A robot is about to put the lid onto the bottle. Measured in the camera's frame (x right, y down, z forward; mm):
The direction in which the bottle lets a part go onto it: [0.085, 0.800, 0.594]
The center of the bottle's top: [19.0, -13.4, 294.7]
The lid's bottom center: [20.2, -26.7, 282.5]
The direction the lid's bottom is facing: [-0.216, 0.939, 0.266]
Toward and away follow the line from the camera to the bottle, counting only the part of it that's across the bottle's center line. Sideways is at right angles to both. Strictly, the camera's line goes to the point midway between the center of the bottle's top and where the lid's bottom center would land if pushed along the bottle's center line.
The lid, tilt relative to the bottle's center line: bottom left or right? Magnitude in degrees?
16.5° left
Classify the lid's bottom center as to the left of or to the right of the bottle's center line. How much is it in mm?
2.8 mm right
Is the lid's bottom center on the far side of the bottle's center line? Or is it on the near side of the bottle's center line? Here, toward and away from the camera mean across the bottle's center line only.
near side
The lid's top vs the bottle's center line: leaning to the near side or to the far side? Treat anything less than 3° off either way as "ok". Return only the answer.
far side
